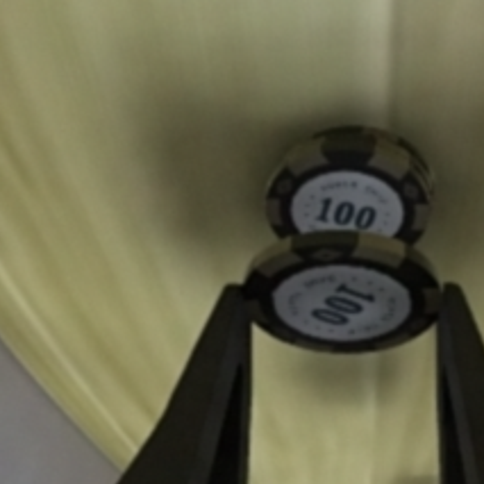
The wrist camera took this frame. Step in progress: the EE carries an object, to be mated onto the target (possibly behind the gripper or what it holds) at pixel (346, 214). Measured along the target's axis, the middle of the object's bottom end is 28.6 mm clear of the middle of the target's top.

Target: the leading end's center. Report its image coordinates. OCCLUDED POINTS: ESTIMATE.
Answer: (342, 293)
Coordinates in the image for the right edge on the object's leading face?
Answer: (441, 297)
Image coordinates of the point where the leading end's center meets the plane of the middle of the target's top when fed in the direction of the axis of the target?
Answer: (348, 195)
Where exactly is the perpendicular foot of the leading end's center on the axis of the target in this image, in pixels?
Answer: (340, 311)
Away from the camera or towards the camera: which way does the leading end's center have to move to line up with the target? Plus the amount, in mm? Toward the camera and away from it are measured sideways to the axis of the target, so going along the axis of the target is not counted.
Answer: 6.2 mm away
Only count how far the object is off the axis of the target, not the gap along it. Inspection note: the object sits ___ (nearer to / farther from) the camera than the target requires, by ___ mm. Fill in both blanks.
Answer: Nearer to, 6.2 mm
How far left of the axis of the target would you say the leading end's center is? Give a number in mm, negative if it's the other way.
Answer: -0.1
